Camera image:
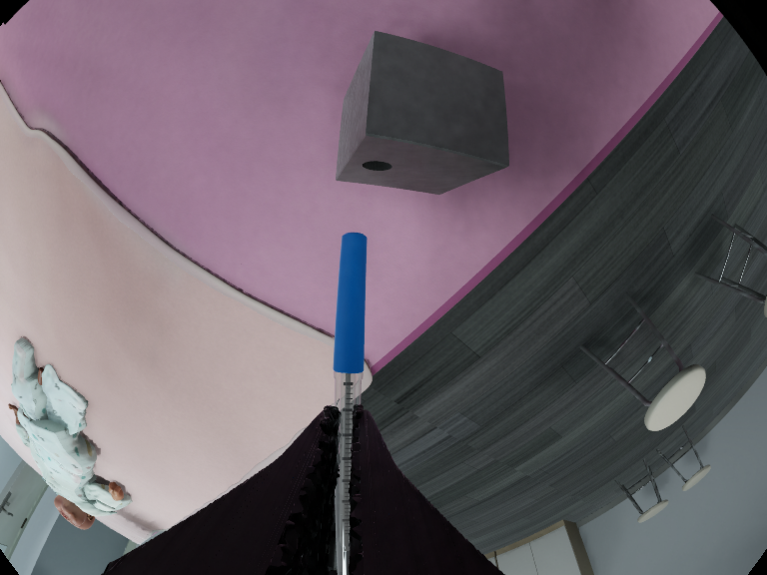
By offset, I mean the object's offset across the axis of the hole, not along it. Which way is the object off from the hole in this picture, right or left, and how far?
Left, 6 mm
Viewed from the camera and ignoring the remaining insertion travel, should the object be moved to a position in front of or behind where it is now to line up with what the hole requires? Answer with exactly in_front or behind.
behind
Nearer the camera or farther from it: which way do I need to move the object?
Farther from it.
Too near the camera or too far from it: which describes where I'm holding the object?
Too near the camera.
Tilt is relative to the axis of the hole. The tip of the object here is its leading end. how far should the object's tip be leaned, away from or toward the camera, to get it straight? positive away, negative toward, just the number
-9°
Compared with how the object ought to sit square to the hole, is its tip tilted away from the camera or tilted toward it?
Away from the camera
